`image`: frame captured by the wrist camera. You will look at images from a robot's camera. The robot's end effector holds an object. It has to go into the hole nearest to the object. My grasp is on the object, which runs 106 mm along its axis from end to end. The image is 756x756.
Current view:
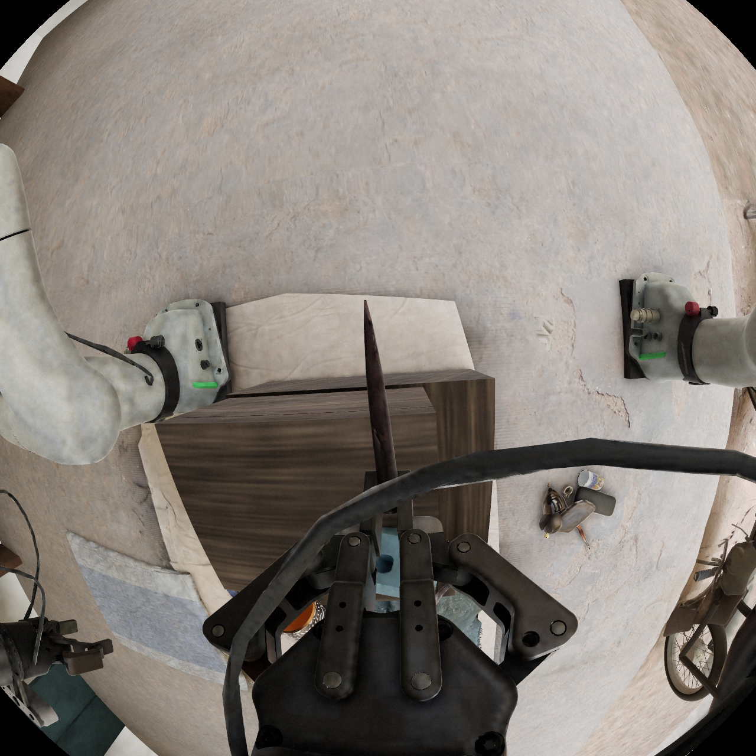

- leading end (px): (391, 507)
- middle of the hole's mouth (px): (383, 563)
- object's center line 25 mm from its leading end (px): (386, 472)
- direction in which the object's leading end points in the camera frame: [0.11, 0.89, 0.44]
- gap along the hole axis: 78 mm
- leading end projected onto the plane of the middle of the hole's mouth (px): (398, 563)
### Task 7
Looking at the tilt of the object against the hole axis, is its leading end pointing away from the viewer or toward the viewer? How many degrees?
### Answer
9° toward
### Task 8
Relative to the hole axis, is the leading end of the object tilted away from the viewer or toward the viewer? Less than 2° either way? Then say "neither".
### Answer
toward
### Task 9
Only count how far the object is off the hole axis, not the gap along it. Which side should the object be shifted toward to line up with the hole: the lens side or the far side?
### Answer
the far side
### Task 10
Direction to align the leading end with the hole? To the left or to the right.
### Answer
left
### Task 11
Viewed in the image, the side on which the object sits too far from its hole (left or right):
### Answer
Right
